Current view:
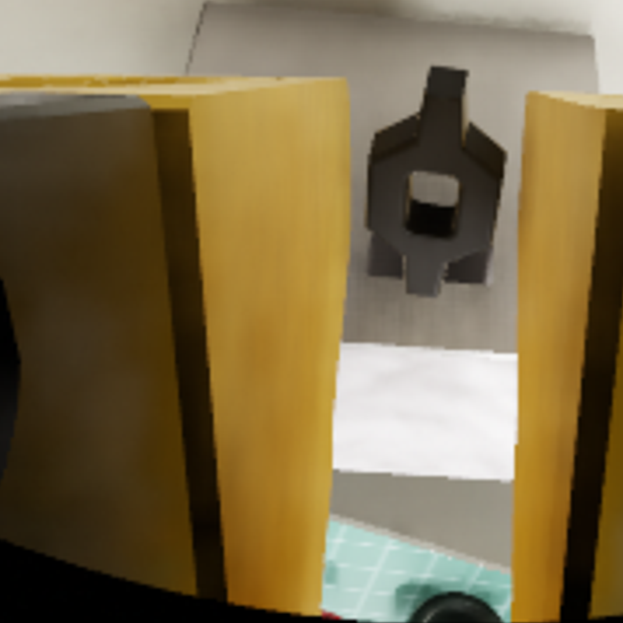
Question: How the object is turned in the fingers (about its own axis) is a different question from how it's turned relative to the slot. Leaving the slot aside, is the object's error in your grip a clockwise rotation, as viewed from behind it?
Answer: Yes

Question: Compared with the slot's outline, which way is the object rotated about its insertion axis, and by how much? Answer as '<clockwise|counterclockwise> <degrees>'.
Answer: clockwise 6

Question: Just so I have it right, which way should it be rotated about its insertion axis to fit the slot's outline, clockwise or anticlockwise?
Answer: Anticlockwise

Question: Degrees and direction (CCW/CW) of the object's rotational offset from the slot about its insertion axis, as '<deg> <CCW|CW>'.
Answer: 6 CW

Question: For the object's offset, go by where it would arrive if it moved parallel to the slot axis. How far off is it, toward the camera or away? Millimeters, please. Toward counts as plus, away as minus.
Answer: +7.1 mm
